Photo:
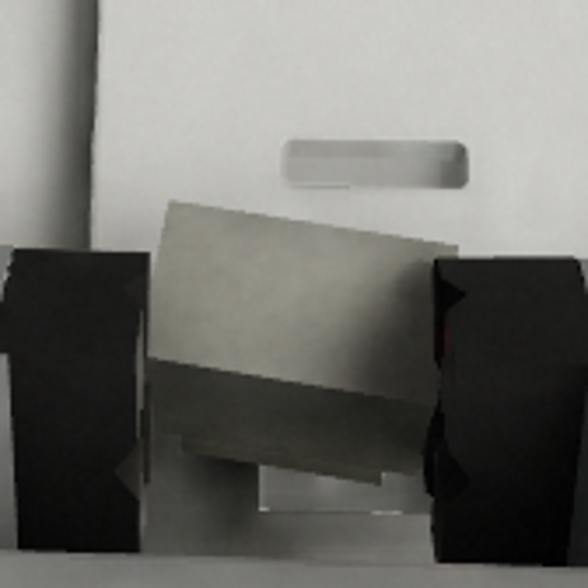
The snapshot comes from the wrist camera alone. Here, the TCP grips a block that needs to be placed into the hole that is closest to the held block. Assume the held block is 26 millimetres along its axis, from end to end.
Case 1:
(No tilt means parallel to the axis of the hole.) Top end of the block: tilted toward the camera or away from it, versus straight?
Away

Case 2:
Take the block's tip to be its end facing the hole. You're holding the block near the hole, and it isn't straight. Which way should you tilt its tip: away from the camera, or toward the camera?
away

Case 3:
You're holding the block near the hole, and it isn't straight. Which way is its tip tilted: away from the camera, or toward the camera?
toward

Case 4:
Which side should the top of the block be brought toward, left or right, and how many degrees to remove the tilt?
Right, 2.1°

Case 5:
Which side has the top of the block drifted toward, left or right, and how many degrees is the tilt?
Left, 2.1°

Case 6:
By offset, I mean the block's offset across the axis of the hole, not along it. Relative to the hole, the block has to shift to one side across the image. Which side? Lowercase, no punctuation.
right

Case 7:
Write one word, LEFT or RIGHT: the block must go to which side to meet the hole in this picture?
RIGHT
